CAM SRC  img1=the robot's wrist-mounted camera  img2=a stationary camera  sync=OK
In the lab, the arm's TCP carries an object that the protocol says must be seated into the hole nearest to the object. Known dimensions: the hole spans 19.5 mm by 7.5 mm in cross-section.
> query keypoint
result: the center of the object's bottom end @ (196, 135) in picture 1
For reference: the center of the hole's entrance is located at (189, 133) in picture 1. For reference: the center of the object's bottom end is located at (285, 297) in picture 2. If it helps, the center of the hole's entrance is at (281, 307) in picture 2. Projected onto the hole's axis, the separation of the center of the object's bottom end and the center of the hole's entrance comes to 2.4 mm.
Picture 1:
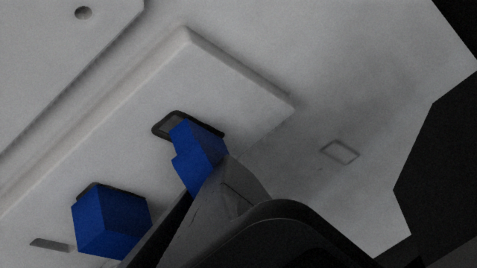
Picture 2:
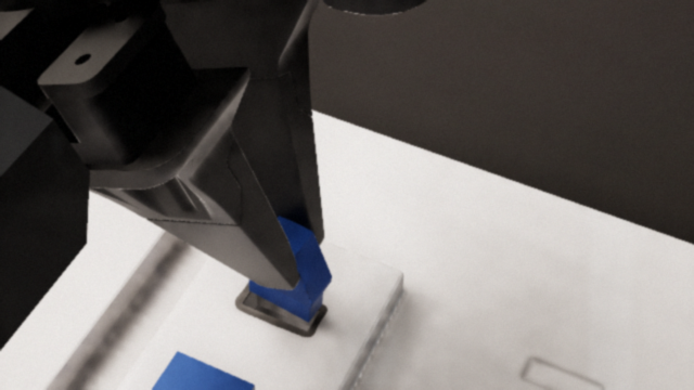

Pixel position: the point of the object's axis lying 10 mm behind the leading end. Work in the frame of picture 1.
(207, 162)
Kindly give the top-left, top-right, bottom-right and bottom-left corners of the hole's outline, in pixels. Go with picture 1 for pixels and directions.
(156, 130), (174, 114), (219, 136), (202, 150)
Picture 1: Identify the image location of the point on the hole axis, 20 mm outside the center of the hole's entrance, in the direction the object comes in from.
(207, 187)
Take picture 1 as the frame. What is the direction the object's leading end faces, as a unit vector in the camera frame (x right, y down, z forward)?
[-0.35, -0.75, 0.57]
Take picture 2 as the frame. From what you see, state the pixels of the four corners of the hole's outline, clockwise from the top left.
(255, 282), (320, 309), (307, 332), (241, 304)
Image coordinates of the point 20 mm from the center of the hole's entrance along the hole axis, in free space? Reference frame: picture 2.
(277, 262)
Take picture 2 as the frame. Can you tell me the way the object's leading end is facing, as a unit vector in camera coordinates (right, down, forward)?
[-0.05, 0.63, 0.77]
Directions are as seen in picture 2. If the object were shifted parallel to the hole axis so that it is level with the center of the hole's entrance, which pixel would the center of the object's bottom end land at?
(286, 302)
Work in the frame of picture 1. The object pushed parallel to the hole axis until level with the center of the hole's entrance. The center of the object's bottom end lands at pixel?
(194, 129)
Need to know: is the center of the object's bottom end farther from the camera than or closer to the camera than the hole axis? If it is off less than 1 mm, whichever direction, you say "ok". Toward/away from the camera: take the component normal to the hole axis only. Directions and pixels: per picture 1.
ok
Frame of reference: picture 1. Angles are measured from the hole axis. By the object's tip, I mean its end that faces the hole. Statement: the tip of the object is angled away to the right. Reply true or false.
false
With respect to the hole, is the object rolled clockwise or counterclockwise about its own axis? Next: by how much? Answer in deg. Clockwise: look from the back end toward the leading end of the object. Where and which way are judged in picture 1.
Clockwise, 5 degrees
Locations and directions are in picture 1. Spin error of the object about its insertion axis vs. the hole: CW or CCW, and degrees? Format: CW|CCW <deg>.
CW 5
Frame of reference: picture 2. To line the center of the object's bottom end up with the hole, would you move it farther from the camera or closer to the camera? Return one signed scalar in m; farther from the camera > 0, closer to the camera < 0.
-0.001
